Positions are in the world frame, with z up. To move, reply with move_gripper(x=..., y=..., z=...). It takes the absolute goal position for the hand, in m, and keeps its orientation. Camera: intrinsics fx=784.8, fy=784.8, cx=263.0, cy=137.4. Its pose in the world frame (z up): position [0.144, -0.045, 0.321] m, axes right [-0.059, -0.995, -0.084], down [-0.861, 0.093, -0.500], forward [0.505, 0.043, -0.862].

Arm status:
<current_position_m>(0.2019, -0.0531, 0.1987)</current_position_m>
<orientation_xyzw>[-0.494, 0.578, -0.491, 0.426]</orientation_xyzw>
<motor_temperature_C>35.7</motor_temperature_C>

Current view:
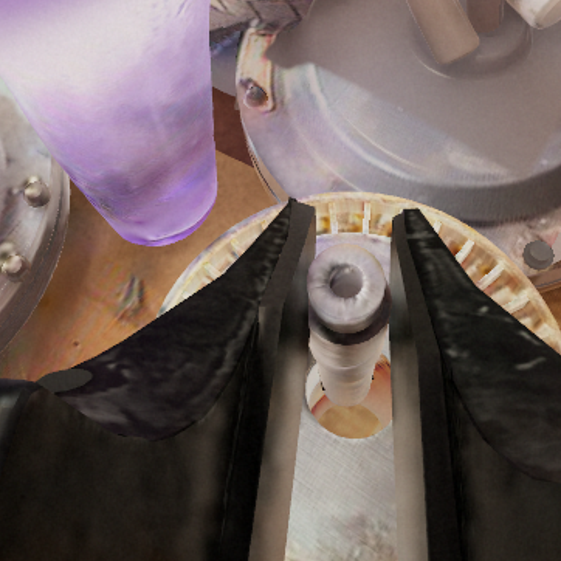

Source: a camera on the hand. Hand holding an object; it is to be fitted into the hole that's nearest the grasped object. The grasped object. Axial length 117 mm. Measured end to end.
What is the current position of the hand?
(0.2019, -0.0531, 0.1987)
